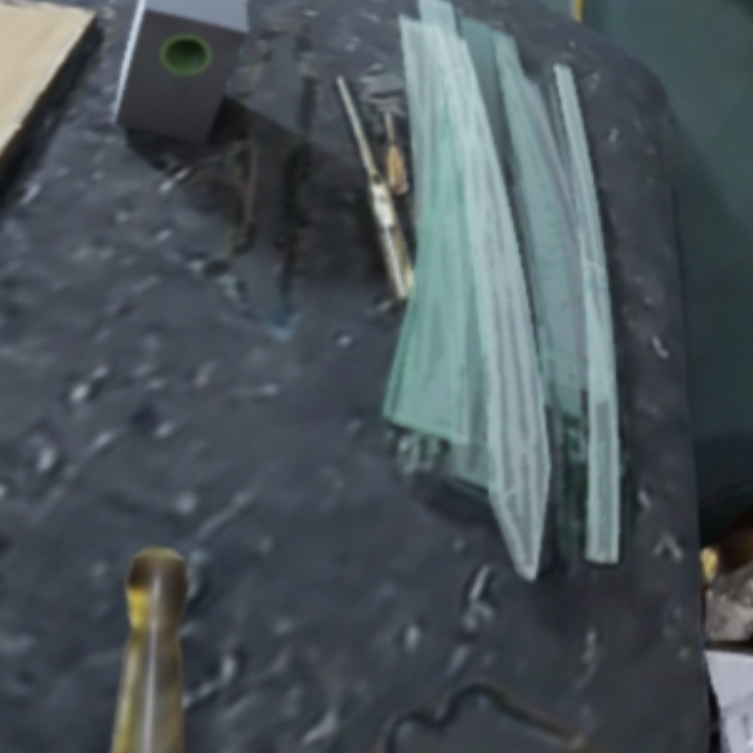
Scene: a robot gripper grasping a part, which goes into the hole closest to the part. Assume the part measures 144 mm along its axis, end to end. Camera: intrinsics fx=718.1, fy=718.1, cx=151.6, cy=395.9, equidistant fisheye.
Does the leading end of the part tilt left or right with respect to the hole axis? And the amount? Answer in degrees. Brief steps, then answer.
Leading end at [160, 548]
30 mm back along its center line: [147, 722]
If it were straight, that would be at [150, 723]
The difference has a component of 3.1 px left
At about 6.13 px/mm, that's 3.1 / 6.13 = 0.5 mm
Its tail end leans asin(0.5 / 30) = 1° that way, so its leading end points right
Answer: 1° right
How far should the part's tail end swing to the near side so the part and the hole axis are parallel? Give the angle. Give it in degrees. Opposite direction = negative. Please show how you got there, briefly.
If it were straight, the part would be seen about 72° from end-on
It's seen about 84° from end-on
Its tail end leans 84 - 72 = 12° to the far side, so its leading end points to the near side
Answer: 12
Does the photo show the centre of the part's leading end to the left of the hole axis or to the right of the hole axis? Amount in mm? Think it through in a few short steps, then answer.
Leading end at [160, 548], hole at [185, 55]
Gap along the axis ≈ 145.5 mm
Pushed straight in, it lands at [184, 53]
Its miss has a component of 1.5 px left
Scale that way ≈ 3.42 px/mm
Offset = 1.5 / 3.42 = 0.4 mm
Answer: 0.4 mm left
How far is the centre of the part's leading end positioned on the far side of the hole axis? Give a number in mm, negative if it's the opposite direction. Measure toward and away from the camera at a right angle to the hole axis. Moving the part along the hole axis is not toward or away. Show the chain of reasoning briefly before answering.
Leading end at [160, 548], hole at [185, 55]
Gap along the axis ≈ 145.5 mm
Pushed straight in, it lands at [184, 53]
Its miss has a component of 1.9 px to the near side
Scale that way ≈ 2.77 px/mm
Offset = 1.9 / 2.77 = 0.7 mm
Answer: -0.7
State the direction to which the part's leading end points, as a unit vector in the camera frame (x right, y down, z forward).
[0.07, -0.95, 0.30]
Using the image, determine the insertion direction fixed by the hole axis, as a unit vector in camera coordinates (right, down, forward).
[0.05, -0.87, 0.50]
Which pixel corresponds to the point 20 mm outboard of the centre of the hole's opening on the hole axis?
[184, 94]
